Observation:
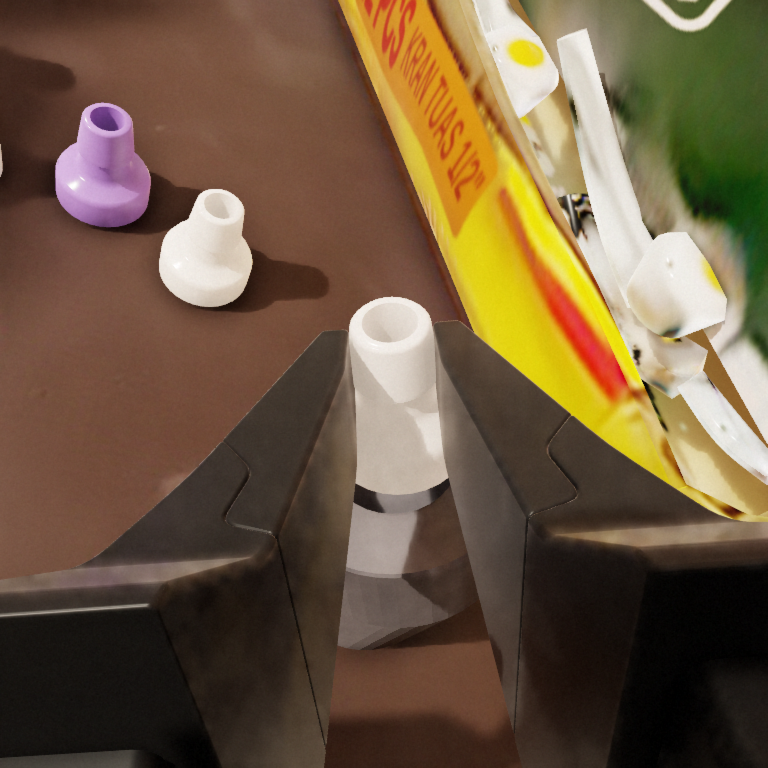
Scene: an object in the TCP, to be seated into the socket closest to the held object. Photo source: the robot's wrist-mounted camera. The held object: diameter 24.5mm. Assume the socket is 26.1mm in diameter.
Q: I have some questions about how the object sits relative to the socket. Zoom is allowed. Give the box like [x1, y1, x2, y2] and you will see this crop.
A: [230, 260, 620, 650]
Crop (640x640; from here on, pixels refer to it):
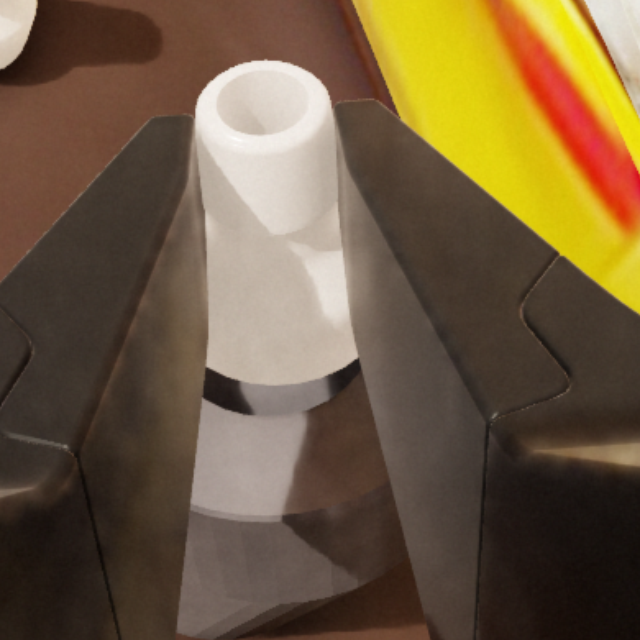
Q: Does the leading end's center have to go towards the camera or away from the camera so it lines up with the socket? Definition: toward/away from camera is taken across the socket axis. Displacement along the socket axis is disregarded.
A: away
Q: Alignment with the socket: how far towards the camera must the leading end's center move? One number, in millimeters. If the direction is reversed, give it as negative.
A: -9.1
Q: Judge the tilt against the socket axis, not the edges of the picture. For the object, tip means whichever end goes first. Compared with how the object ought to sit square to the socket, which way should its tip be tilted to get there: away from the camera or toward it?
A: Away from the camera
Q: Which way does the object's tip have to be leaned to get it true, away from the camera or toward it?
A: Away
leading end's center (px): x=278, y=291
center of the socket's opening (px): x=269, y=323
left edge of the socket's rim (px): x=165, y=333
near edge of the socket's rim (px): x=278, y=416
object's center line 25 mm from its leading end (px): x=264, y=127
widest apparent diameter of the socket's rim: 210 px
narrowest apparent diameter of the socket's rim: 175 px
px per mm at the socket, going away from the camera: 6.7
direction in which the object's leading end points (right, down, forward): [0.07, 0.65, 0.75]
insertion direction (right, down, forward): [0.07, 0.63, 0.77]
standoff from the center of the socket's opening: 19.6 mm
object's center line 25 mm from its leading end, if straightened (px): x=264, y=133
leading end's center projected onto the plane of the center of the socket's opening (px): x=287, y=385
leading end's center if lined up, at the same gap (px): x=259, y=226
